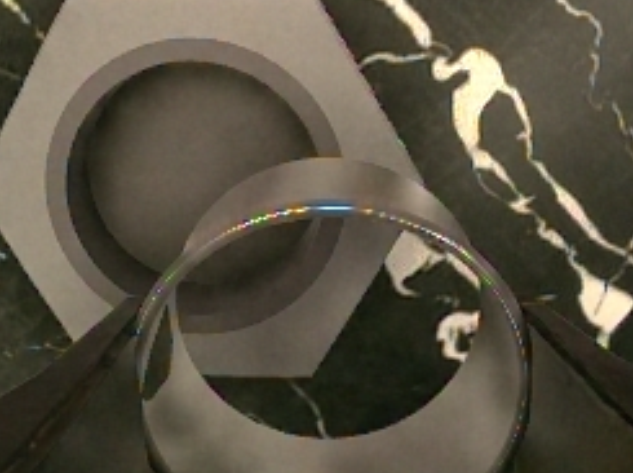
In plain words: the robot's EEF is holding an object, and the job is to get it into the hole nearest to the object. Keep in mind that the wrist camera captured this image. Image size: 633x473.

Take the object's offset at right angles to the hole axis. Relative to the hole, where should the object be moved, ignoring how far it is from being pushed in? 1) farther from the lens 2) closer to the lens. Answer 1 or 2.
2

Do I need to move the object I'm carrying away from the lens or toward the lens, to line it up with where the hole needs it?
I need to move it toward the lens.

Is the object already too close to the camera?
No

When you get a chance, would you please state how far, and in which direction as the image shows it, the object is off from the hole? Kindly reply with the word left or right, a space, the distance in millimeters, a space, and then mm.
right 31.8 mm

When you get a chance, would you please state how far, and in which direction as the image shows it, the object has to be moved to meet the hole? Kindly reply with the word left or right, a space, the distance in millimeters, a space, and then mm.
left 31.8 mm
